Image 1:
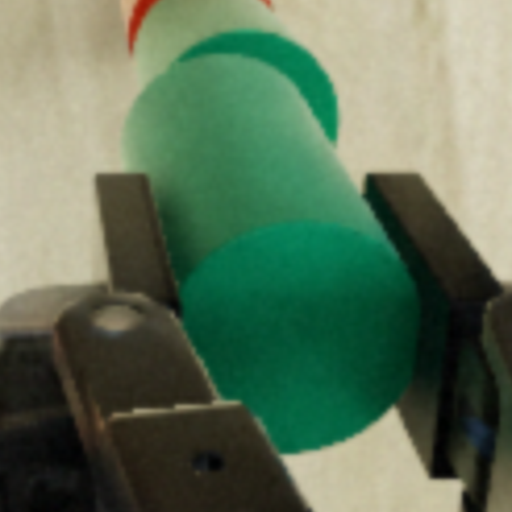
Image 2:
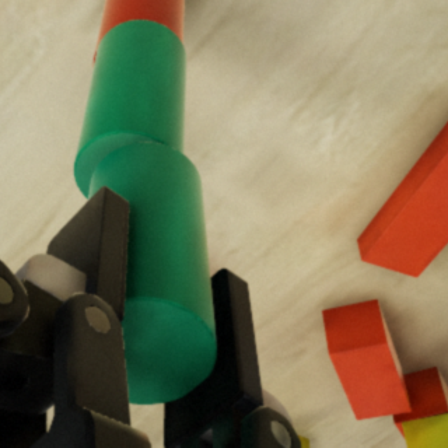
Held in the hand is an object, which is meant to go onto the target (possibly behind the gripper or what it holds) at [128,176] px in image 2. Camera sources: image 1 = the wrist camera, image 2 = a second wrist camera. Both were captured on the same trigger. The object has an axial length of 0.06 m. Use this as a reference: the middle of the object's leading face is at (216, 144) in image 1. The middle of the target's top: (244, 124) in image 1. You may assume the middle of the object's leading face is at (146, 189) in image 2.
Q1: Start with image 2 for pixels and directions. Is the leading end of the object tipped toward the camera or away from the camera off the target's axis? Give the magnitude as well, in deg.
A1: away, 8°

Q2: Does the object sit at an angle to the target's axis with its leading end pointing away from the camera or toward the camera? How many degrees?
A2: away, 8°

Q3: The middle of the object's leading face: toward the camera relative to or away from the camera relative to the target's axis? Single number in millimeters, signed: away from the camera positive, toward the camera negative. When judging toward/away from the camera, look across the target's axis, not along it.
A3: 0.7

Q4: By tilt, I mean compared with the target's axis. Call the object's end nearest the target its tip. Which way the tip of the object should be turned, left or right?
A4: It should be turned to the right.

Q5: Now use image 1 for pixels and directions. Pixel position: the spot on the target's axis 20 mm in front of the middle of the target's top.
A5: (261, 157)

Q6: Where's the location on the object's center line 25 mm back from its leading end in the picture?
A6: (243, 213)

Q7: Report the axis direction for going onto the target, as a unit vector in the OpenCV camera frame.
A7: [-0.01, -0.23, 0.97]

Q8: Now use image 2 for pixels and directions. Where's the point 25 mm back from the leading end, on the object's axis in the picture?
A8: (144, 247)

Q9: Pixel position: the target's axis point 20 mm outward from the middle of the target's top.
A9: (122, 228)

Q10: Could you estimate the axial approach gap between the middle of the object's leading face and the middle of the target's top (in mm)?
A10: 3.9 mm

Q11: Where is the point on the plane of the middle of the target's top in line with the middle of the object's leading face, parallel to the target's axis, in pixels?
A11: (146, 179)

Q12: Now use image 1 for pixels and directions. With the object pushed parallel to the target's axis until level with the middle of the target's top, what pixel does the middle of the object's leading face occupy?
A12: (214, 138)

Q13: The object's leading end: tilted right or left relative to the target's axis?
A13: left

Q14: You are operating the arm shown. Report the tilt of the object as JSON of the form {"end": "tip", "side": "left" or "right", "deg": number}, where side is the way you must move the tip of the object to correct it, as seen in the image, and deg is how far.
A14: {"end": "tip", "side": "right", "deg": 3}

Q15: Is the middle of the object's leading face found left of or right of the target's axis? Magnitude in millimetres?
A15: left, 4.6 mm
